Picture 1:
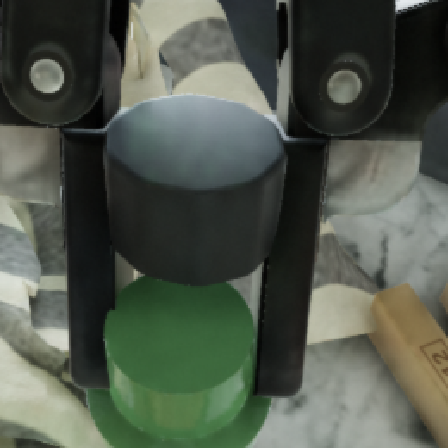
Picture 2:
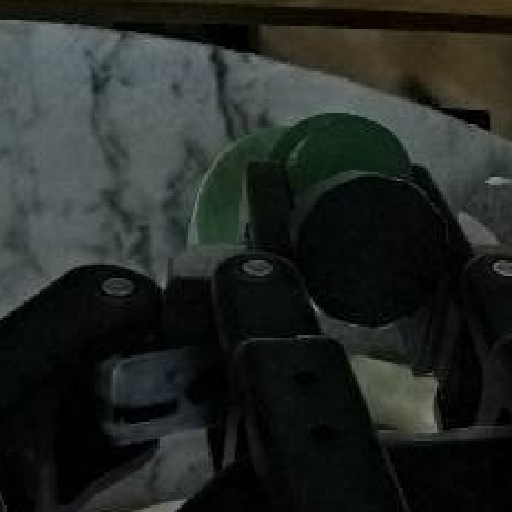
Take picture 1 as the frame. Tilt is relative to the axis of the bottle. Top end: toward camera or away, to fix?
toward
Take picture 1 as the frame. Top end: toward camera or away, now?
away
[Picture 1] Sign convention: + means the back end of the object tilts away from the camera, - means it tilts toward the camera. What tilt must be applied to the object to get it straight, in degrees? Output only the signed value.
-10
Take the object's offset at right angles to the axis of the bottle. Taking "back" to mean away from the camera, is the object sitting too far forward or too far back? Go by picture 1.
too far back
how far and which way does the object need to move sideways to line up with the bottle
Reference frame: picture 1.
1.6 mm left
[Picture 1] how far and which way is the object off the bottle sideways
1.6 mm right
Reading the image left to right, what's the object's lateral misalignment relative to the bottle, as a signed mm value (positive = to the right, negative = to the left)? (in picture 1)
+1.6 mm
